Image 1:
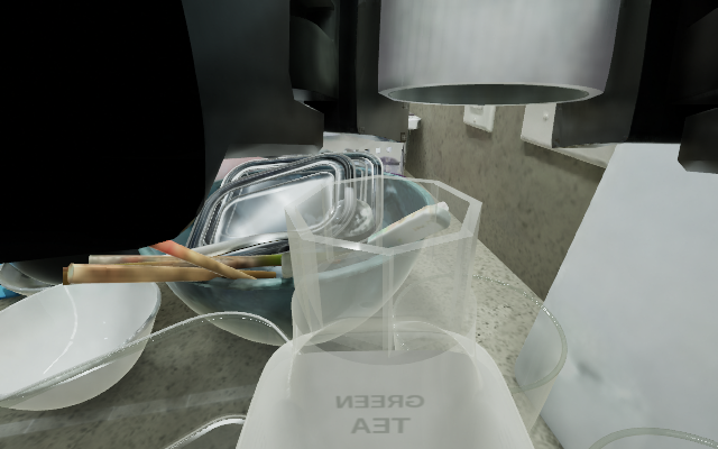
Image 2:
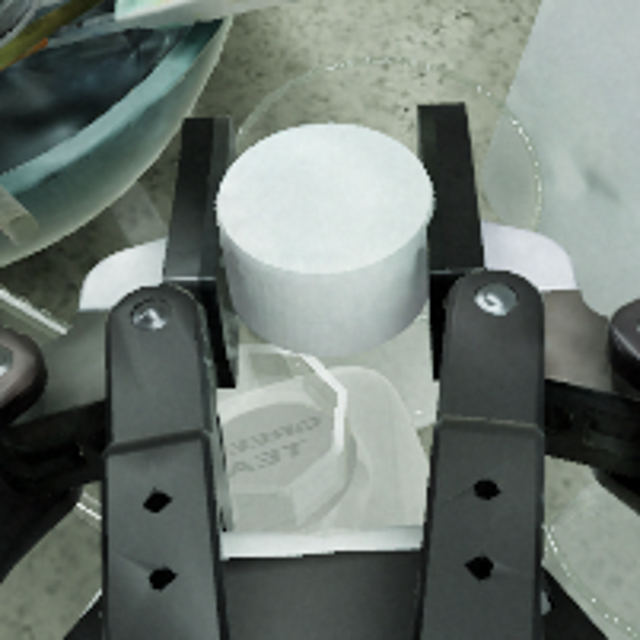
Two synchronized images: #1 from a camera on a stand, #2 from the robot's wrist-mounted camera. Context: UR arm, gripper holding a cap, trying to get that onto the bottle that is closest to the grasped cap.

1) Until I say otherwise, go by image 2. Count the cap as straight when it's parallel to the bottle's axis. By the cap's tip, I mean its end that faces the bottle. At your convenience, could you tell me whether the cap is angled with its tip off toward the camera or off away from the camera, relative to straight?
Toward

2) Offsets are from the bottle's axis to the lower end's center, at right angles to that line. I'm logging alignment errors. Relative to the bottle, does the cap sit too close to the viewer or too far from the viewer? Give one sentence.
It sits too far from the viewer.

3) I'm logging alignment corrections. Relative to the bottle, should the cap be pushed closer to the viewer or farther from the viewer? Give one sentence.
It should be pushed closer to the viewer.

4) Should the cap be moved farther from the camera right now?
No

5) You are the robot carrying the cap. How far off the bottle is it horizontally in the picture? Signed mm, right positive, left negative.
+12.5 mm

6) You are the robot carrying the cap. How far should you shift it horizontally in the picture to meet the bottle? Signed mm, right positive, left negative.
-12.5 mm

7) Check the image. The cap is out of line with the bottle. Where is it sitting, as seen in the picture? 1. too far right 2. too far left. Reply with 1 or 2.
1
